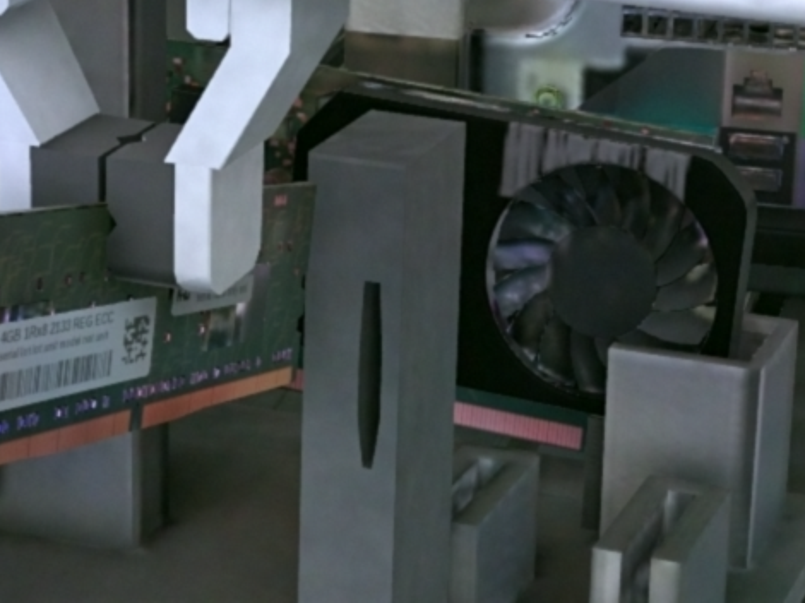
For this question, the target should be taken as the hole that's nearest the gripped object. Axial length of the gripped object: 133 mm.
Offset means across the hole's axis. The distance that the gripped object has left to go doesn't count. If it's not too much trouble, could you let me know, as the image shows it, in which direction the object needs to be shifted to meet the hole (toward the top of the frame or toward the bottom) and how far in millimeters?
Toward the bottom of the frame, 18.8 mm

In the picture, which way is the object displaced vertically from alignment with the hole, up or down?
Up

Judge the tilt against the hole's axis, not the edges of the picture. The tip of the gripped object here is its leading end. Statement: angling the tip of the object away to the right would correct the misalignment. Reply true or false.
true

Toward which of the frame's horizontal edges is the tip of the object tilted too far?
Toward the bottom edge

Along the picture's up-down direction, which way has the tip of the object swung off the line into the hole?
Downward

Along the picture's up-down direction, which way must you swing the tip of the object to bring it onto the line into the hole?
Upward

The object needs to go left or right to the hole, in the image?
Right

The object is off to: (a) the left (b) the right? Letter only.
a

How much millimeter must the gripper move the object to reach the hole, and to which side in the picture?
6.0 mm to the right
